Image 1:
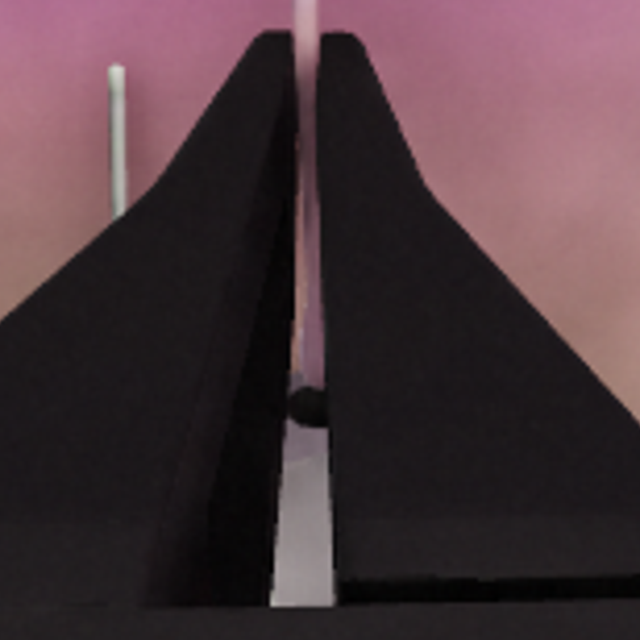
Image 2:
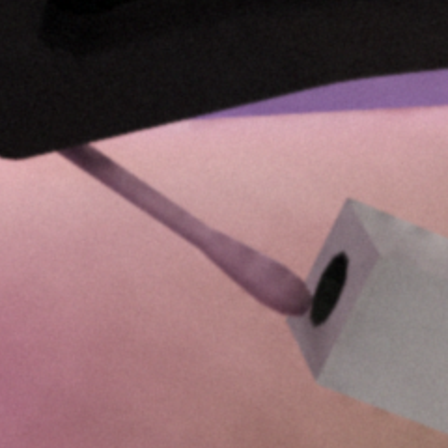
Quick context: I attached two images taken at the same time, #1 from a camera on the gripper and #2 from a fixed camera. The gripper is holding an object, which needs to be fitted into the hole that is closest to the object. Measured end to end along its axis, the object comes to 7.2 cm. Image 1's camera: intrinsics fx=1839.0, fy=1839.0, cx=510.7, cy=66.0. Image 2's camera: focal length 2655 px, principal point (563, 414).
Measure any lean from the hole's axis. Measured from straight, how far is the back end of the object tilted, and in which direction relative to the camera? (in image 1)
15°, toward the camera
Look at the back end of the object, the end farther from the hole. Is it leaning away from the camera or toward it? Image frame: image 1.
Toward it
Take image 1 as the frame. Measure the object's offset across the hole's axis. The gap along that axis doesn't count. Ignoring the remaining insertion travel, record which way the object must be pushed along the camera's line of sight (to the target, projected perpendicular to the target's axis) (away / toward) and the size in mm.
Toward, 3 mm
